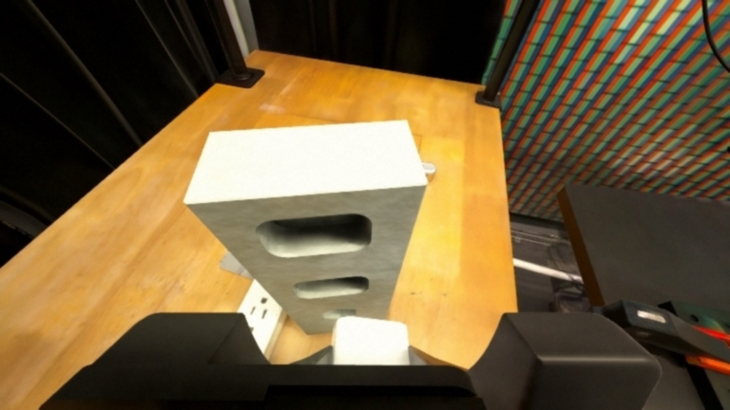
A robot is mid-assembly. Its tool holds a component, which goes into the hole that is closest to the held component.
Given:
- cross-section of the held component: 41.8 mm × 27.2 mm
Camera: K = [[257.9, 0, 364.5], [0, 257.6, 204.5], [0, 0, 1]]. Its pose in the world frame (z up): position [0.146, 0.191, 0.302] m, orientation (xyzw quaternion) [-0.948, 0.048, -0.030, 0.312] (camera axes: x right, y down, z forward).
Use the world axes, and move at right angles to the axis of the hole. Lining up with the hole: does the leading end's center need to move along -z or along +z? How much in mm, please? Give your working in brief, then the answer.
Move right ≈ -21.1 mm, along [1.00, 0.00, 0.00]
Move farther from the camera ≈ -3.5 mm, along [0.00, 0.00, -1.00]
z: -21.1 × 0.0 + -3.5 × -1.0 = 3.5 mm
=> 3.5 mm +z
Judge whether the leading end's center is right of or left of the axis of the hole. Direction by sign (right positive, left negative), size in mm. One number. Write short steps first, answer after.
Leading end at (369, 328), hole at (331, 288)
Gap along the axis ≈ 25.1 mm
Pushed straight in, it lands at (364, 286)
Its miss has a component of 32.9 px right
Scale that way ≈ 1.56 px/mm
Offset = 32.9 / 1.56 = 21.1 mm
=> 21.1
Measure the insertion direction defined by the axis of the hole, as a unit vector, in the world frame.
[0.00, 1.00, 0.00]
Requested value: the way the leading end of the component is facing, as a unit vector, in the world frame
[0.12, 0.98, -0.17]
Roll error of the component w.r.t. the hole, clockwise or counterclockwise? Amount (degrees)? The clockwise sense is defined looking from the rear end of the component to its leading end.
16° clockwise
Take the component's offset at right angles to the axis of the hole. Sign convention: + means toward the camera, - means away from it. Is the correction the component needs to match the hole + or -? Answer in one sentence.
The correction is +.
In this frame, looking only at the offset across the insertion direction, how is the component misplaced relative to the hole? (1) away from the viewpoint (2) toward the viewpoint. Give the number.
1
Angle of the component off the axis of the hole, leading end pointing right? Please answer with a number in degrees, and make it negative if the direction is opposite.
7
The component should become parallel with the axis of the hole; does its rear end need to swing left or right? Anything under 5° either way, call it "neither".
right
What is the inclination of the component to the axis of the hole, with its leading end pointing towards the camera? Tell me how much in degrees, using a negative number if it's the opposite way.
-10
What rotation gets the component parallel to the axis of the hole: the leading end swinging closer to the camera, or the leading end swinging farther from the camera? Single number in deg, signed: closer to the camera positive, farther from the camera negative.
10
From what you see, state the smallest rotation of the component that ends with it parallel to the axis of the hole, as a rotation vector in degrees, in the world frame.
[10, 0, 7]
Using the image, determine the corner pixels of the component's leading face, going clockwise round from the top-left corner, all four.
(339, 314), (411, 323), (394, 339), (330, 332)
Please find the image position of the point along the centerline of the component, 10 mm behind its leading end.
(369, 346)
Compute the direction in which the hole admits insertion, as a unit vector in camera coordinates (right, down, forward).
[-0.11, -0.80, 0.59]
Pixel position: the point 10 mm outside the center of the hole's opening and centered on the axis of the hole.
(332, 304)
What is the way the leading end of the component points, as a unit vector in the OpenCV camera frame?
[0.01, -0.69, 0.72]
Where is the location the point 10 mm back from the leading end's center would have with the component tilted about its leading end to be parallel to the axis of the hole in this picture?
(371, 347)
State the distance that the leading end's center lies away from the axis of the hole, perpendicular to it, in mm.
21.4
